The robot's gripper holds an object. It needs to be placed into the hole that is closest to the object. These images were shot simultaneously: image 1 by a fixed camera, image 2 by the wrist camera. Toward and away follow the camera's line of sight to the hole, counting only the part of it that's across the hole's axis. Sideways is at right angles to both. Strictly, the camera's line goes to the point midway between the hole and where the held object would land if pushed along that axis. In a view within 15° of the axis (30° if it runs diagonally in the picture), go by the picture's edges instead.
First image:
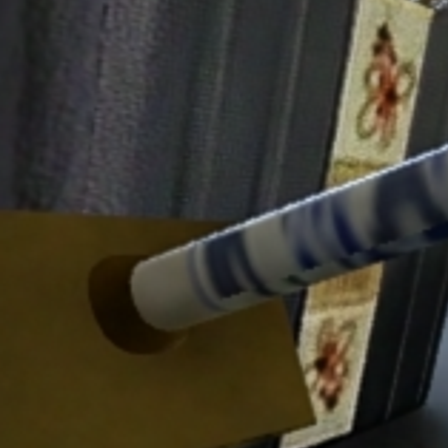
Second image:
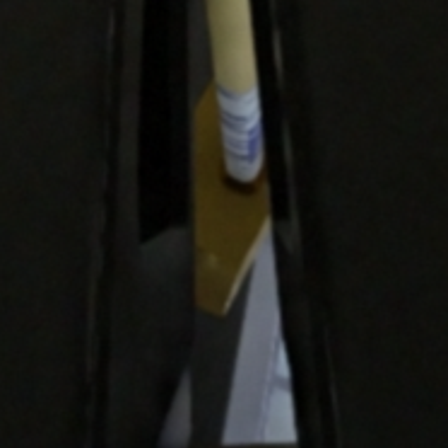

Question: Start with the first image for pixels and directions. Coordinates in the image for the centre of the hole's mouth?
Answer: (141, 303)

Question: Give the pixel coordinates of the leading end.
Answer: (158, 297)

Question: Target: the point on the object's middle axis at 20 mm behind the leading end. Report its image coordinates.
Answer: (338, 233)

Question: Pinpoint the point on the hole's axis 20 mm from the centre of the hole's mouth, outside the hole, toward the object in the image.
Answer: (295, 230)

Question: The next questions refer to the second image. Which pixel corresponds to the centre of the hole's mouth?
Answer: (243, 169)

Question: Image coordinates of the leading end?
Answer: (243, 163)

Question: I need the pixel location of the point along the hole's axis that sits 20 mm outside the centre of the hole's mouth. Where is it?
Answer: (251, 139)

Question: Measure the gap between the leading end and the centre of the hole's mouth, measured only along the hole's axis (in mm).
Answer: 3 mm

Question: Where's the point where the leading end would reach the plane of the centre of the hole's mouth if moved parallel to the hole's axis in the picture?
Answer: (242, 167)

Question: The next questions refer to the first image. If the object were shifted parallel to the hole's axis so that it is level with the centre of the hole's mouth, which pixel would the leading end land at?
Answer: (140, 305)

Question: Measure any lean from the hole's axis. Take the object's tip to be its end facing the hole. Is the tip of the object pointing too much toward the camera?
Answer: Yes

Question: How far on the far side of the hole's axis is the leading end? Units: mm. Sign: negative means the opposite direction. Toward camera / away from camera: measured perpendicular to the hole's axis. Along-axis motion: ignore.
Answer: 0

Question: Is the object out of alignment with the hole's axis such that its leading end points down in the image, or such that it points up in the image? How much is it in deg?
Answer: up, 4 degrees

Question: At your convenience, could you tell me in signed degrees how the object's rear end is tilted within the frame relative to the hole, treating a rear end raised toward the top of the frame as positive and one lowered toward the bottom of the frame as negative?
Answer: -4°

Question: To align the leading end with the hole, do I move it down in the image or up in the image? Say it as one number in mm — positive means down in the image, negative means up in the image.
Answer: 0
